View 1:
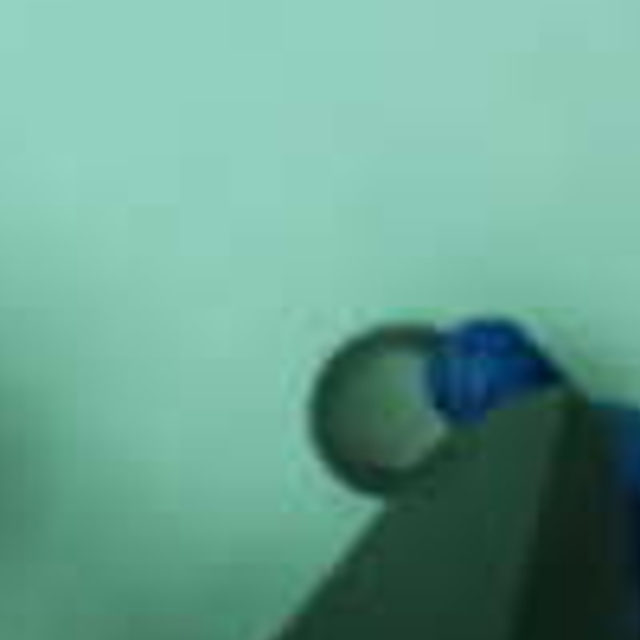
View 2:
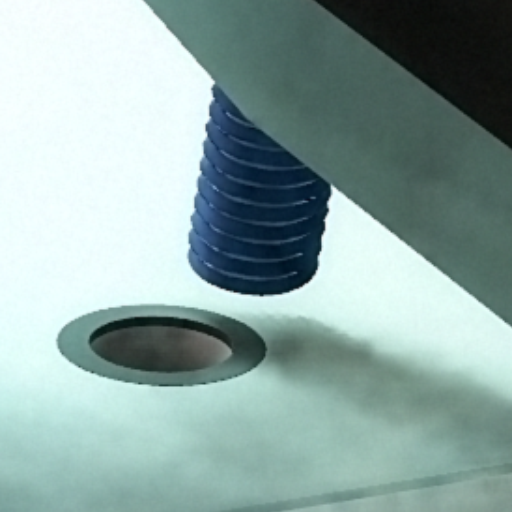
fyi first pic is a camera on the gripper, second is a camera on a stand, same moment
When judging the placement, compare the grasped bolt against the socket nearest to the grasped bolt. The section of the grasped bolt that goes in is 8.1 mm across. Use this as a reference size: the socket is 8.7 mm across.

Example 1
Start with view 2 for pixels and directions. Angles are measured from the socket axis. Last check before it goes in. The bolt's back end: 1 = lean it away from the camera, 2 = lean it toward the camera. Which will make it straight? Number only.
1

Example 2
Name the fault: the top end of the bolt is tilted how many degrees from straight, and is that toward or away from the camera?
10 degrees toward the camera

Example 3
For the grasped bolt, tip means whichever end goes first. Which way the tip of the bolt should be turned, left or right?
It should be turned to the right.

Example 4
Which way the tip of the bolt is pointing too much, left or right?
It points too much to the left.

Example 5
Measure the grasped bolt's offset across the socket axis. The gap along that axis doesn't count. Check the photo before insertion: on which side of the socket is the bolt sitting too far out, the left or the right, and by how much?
The right, 5 mm

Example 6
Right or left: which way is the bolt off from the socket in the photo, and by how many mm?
Right, 5 mm

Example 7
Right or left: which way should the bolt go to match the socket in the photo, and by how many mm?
Left, 5 mm

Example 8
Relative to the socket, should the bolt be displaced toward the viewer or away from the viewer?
Toward the viewer
